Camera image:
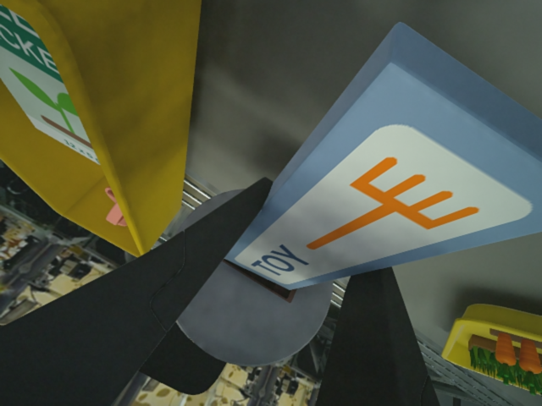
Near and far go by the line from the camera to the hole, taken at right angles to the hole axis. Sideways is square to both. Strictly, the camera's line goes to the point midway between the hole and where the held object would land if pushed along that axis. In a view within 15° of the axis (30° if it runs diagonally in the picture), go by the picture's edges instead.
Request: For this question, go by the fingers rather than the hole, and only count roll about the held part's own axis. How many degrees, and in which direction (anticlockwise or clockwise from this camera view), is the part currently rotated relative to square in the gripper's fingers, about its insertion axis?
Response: 5°, anticlockwise
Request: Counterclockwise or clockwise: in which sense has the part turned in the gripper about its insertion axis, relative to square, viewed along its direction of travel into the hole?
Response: Counterclockwise
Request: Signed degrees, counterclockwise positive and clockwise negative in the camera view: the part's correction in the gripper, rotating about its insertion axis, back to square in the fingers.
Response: -5°
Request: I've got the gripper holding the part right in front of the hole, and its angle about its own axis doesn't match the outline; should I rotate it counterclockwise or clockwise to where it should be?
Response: Rotate it 6° clockwise.
